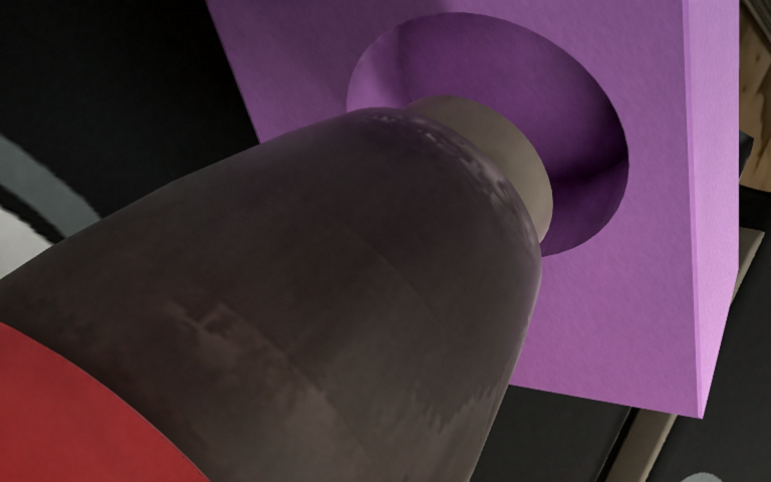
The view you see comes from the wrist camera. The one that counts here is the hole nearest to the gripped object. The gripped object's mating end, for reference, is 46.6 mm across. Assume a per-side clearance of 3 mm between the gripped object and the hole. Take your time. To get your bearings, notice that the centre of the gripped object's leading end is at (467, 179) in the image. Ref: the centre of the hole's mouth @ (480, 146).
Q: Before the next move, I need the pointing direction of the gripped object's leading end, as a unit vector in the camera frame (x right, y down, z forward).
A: [0.54, -0.54, 0.65]
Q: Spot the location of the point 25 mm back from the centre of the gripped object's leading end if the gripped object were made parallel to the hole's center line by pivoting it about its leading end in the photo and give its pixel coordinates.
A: (408, 280)
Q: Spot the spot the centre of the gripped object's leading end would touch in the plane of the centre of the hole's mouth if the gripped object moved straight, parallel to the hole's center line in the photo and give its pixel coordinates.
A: (490, 138)
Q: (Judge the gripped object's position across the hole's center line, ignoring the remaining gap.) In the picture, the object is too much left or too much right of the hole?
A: Too much right
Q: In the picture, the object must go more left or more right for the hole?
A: More left
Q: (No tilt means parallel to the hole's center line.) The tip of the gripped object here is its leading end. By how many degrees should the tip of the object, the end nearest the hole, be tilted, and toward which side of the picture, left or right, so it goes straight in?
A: 9.8° to the left
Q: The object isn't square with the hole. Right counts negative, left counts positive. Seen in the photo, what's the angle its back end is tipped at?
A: 9.8°
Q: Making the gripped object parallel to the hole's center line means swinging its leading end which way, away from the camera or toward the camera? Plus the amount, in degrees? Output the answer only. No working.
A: 1.3° toward
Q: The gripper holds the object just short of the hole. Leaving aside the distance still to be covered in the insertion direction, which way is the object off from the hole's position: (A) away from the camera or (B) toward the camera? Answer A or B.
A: B
